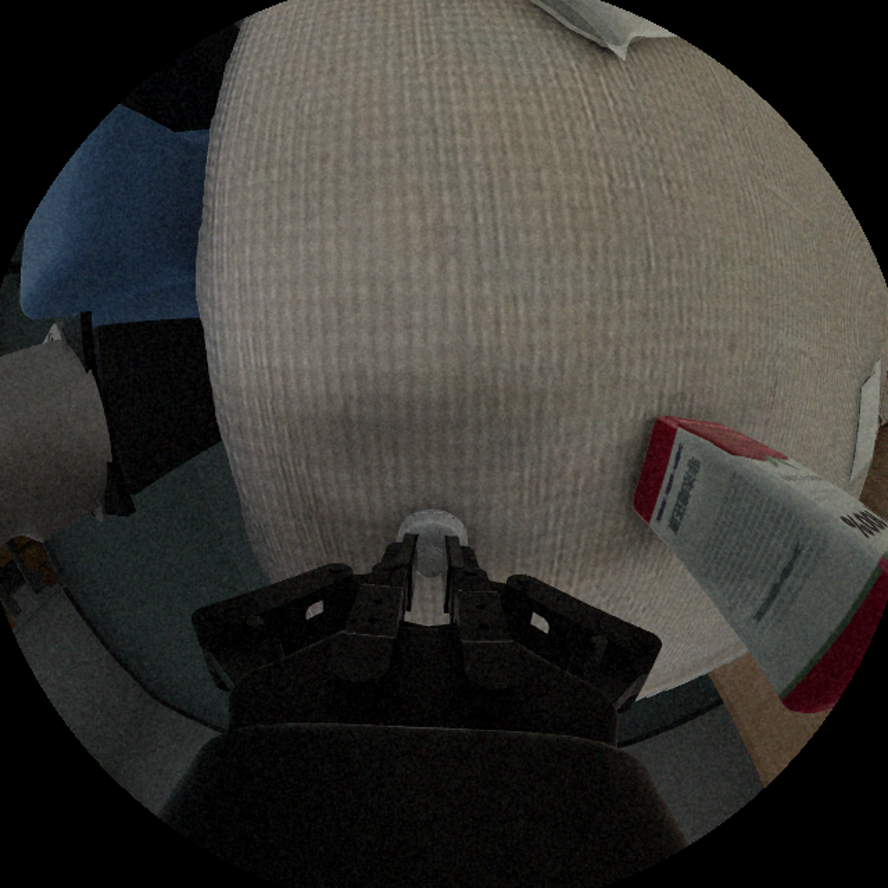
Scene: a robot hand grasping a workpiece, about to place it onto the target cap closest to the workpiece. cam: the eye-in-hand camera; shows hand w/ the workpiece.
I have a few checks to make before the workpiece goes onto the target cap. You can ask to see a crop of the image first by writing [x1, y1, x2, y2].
[360, 470, 500, 610]
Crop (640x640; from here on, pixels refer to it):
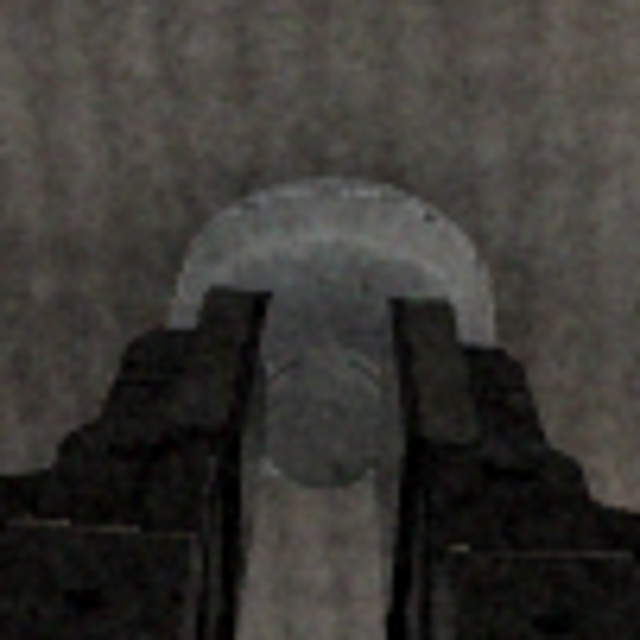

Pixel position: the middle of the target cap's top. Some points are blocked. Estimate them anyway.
(328, 373)

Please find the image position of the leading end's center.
(325, 396)

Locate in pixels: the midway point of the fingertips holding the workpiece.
(323, 404)

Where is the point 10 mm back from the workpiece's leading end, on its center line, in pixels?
(322, 444)

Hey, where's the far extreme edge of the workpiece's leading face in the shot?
(321, 448)

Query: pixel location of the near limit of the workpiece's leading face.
(330, 342)

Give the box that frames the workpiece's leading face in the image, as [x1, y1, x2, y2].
[262, 343, 388, 447]

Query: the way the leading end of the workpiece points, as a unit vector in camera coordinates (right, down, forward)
[0.00, -0.19, 0.98]

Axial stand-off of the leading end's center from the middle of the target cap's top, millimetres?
4 mm

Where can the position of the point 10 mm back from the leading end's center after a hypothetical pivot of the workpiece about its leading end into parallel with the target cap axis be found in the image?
(320, 454)

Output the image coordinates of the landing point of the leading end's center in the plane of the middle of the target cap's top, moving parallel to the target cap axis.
(327, 372)

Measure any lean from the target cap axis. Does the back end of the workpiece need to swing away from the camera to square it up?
Yes

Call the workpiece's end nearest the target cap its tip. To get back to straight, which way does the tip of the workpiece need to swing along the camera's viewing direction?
Toward the camera

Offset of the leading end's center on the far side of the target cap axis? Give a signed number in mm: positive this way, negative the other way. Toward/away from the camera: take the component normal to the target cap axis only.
0
